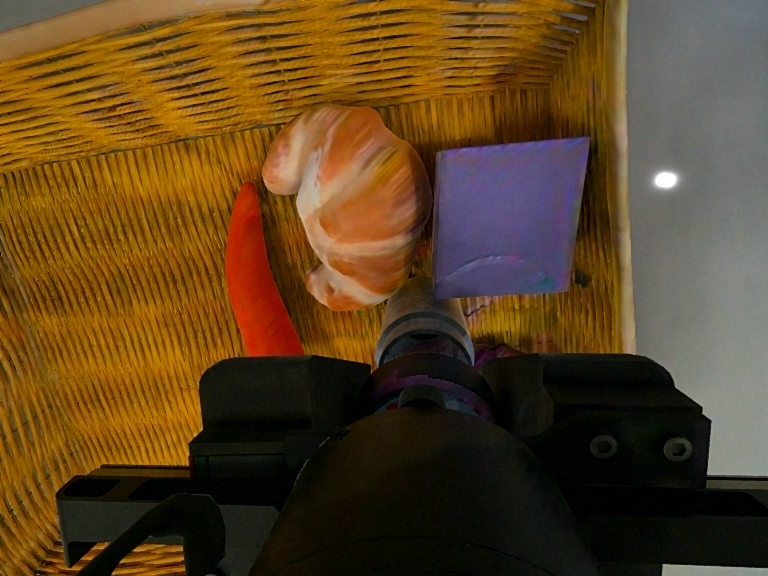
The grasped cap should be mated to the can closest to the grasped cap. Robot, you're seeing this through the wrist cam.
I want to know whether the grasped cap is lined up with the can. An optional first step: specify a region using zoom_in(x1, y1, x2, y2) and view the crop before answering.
zoom_in(290, 290, 530, 530)
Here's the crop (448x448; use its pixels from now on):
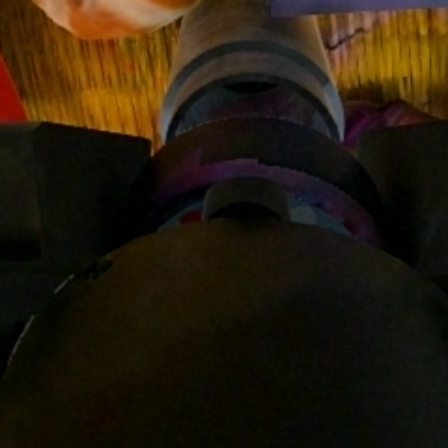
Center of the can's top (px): (252, 154)
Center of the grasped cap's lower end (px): (253, 229)
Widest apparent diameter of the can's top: 179 px
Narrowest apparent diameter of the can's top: 159 px
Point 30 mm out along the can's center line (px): (254, 231)
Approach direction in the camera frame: [0.08, -0.29, 0.95]
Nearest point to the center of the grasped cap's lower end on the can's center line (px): (254, 226)
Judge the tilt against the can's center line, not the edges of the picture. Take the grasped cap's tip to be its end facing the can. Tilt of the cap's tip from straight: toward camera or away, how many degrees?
Toward, 3°
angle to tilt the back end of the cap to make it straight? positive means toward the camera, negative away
+3°
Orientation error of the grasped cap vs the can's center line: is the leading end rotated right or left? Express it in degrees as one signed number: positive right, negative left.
1
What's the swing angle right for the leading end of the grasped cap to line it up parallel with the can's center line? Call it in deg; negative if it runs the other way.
-1
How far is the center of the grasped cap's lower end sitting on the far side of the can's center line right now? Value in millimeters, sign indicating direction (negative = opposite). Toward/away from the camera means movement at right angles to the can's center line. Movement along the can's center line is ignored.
0
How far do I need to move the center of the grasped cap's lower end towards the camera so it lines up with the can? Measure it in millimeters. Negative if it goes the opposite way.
0
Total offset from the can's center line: 1 mm
